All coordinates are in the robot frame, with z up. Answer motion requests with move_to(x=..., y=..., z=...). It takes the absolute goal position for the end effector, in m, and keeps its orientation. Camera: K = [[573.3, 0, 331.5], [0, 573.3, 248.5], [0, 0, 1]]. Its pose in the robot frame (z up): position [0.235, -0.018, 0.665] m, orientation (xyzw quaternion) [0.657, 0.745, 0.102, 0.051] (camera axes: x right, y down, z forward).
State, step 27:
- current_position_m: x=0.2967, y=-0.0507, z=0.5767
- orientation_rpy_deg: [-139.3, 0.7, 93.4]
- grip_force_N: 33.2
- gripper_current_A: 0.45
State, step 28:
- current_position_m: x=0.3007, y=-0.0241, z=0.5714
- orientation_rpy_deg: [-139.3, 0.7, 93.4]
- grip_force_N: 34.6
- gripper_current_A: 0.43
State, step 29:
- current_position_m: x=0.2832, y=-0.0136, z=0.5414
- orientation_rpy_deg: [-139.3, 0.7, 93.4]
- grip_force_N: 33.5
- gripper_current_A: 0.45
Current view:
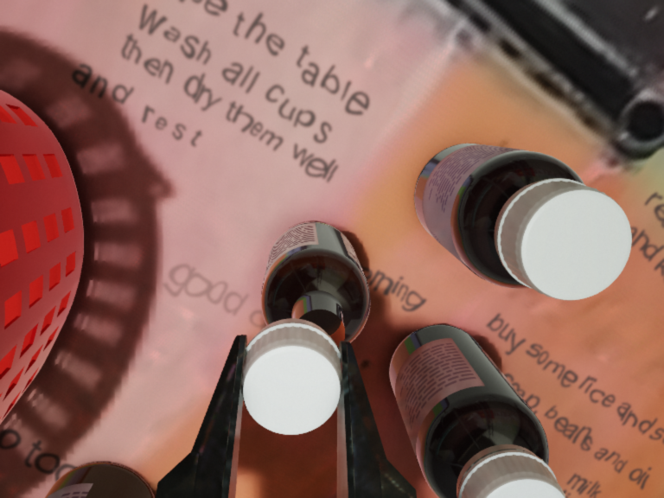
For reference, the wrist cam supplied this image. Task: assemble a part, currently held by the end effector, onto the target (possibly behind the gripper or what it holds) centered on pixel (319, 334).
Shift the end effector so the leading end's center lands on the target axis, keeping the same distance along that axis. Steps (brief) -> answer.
Now at x=0.2832, y=-0.0136, z=0.5414
Move by x=0.0023, y=0.0076, z=0.0000
x: 0.2832 + 0.0023 = 0.2855
y: -0.0136 + 0.0076 = -0.0060
z: 0.5414 + 0.0000 = 0.5414
Answer: move_to(x=0.2855, y=-0.0060, z=0.5414)
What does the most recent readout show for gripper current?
0.45 A
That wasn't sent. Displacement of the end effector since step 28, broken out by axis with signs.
x=-0.0175, y=0.0105, z=-0.0300
